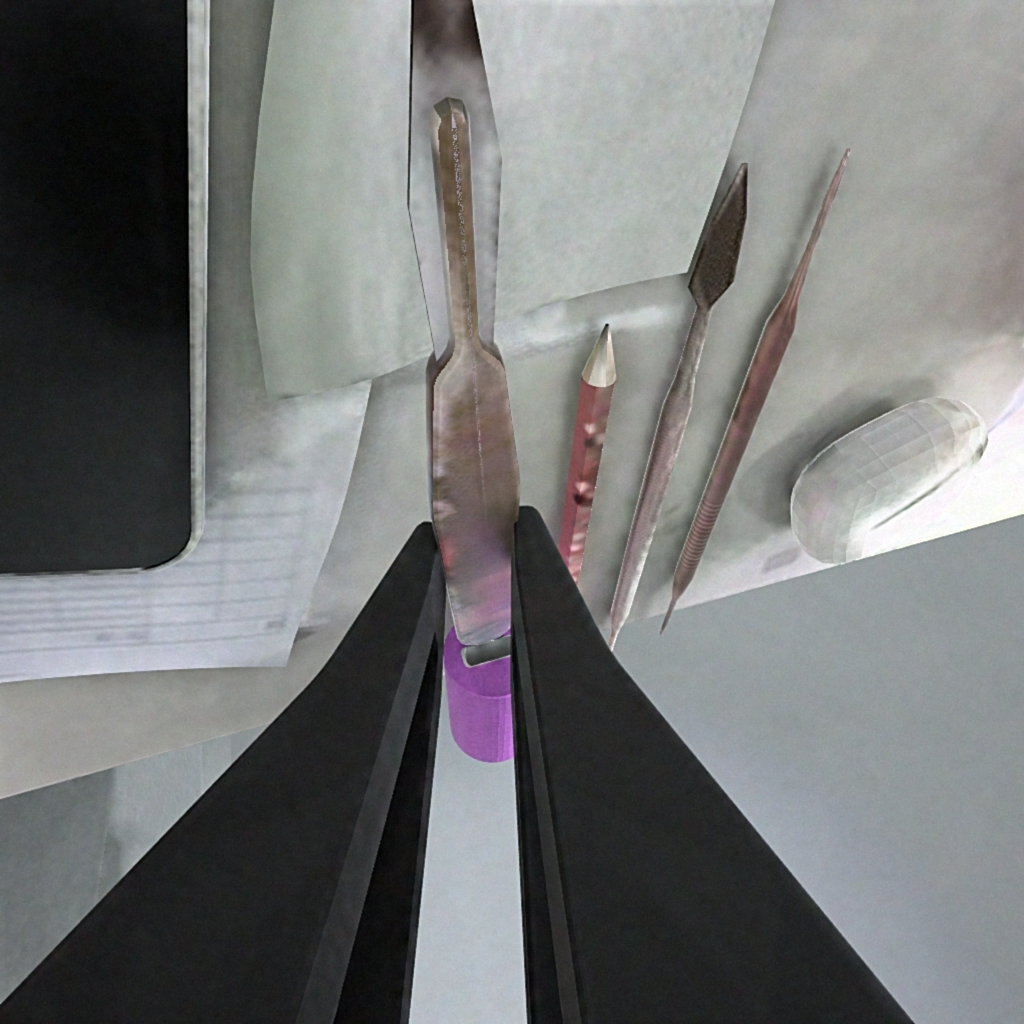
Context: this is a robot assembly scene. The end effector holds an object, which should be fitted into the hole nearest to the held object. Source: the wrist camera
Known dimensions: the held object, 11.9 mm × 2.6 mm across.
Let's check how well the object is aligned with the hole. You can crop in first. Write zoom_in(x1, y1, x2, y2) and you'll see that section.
zoom_in(360, 440, 690, 770)
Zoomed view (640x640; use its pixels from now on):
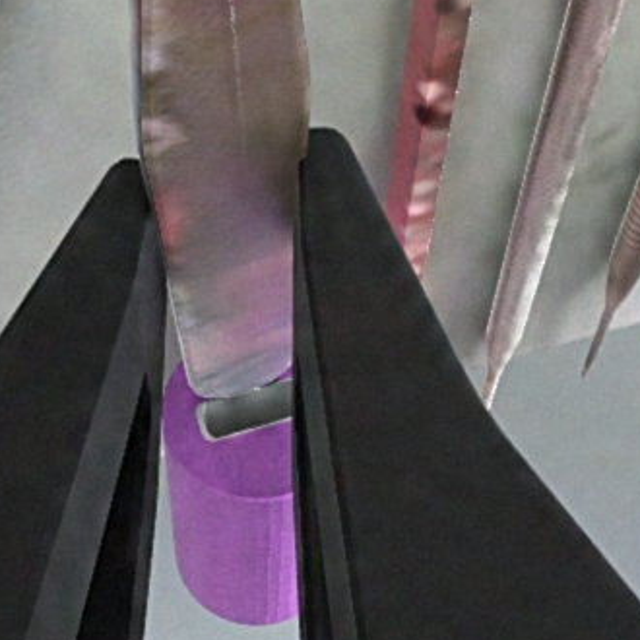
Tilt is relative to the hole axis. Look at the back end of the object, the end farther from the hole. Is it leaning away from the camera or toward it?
Toward it
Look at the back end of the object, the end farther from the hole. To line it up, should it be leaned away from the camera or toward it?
Away
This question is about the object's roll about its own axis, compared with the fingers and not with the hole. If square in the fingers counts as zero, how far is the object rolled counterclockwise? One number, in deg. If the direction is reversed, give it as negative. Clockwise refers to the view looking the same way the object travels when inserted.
18
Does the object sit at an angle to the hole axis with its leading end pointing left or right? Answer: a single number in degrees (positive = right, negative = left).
0
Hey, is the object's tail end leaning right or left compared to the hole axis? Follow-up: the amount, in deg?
0 degrees
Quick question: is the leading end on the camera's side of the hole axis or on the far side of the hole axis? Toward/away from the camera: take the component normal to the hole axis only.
Camera's side
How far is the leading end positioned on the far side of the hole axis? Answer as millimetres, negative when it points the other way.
-4.1
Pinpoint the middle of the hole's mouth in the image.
(259, 407)
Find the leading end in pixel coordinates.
(242, 383)
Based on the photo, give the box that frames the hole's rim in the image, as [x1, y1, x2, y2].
[198, 375, 319, 440]
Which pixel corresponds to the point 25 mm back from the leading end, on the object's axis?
(238, 331)
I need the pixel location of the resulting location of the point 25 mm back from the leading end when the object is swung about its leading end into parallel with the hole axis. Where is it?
(241, 259)
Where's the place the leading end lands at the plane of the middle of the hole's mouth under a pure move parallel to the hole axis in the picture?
(242, 436)
